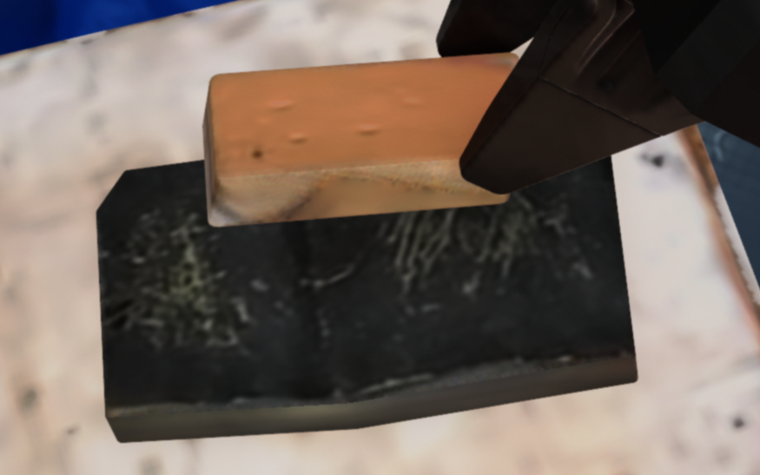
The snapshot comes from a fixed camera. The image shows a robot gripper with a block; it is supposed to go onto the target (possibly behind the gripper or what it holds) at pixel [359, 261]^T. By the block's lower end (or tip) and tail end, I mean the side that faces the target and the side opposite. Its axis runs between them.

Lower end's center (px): (361, 162)
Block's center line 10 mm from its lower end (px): (359, 122)
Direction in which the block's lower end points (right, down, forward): [0.02, 0.77, 0.64]
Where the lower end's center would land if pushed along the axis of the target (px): (373, 226)
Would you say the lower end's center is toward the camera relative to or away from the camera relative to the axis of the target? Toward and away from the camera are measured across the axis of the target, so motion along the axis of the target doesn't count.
Away
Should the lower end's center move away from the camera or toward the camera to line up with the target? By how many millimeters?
Toward, 9 mm
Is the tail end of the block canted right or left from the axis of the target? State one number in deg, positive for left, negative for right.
-6
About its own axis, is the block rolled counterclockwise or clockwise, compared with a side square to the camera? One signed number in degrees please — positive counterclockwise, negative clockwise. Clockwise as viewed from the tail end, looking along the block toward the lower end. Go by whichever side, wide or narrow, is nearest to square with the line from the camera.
+3
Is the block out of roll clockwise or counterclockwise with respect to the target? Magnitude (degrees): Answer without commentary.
Counterclockwise, 1°
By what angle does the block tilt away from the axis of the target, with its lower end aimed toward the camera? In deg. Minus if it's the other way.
+10
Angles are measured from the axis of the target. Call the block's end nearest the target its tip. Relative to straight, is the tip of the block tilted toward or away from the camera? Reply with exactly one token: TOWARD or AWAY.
TOWARD
